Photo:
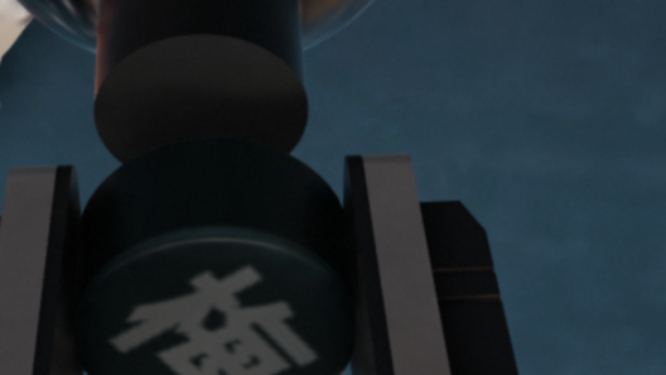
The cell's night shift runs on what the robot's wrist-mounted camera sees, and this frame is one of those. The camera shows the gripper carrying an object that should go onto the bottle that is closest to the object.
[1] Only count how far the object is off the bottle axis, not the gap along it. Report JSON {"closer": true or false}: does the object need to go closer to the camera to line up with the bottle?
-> {"closer": true}
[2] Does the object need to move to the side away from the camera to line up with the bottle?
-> No
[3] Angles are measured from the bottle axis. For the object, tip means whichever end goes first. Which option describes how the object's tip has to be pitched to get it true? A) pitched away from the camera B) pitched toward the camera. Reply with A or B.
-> B
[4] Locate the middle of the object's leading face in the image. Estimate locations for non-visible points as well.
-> (213, 241)
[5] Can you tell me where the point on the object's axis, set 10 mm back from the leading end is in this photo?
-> (214, 305)
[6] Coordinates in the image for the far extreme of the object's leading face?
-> (215, 337)
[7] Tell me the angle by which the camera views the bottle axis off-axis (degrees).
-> 44
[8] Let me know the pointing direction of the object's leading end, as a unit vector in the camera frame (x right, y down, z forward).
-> [-0.03, -0.62, 0.78]
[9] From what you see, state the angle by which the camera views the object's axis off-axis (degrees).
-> 42
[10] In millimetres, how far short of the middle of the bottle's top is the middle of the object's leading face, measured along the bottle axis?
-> 12.4 mm
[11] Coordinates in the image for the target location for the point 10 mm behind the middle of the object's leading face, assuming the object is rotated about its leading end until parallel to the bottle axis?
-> (215, 312)
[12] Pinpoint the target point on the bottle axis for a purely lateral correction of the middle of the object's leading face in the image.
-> (203, 195)
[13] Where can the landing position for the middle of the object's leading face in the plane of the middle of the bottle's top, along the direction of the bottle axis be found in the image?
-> (211, 160)
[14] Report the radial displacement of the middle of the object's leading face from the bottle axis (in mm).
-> 7.5
